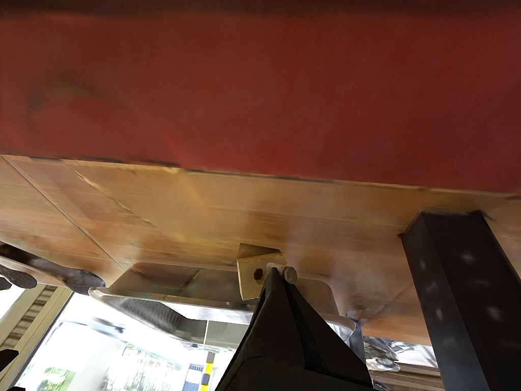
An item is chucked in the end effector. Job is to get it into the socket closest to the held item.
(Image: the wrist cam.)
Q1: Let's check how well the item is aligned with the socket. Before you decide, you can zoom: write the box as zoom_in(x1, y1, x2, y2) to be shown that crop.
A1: zoom_in(210, 220, 310, 320)
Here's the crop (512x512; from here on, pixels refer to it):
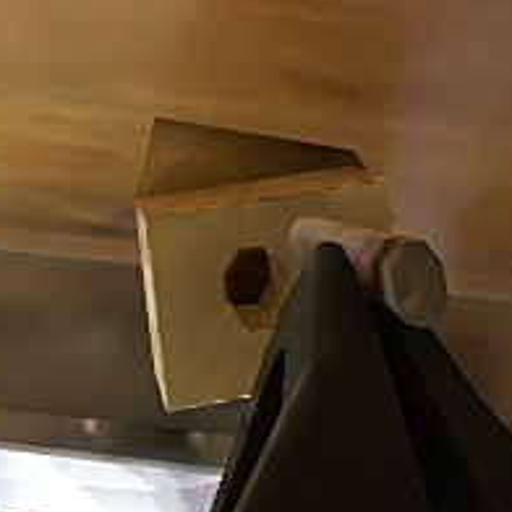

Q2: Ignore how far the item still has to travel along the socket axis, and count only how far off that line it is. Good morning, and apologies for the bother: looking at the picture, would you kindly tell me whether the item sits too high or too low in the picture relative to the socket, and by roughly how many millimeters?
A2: Too high, by 12.6 mm

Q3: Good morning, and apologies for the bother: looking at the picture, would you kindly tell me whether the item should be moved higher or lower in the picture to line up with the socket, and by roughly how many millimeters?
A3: Lower, by 12.6 mm

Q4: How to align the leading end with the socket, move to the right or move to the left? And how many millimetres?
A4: Left, 1.6 mm

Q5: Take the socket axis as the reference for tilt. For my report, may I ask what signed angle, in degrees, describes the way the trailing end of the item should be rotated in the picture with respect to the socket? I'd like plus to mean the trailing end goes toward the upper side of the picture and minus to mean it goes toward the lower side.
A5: -4°

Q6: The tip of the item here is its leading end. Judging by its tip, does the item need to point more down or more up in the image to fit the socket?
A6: up
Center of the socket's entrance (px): (257, 288)
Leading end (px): (307, 247)
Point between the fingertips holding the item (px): (330, 281)
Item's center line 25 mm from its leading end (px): (355, 262)
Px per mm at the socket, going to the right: 5.5
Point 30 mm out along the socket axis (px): (288, 324)
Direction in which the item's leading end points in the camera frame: [-0.22, 0.22, 0.95]

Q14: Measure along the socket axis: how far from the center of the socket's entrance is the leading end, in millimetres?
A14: Unclear when looking along the axis: roughly 20 to 44 mm. A look from the side would settle it.
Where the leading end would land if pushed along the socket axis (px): (266, 216)
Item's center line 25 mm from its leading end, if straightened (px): (344, 276)
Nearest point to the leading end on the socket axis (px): (296, 334)
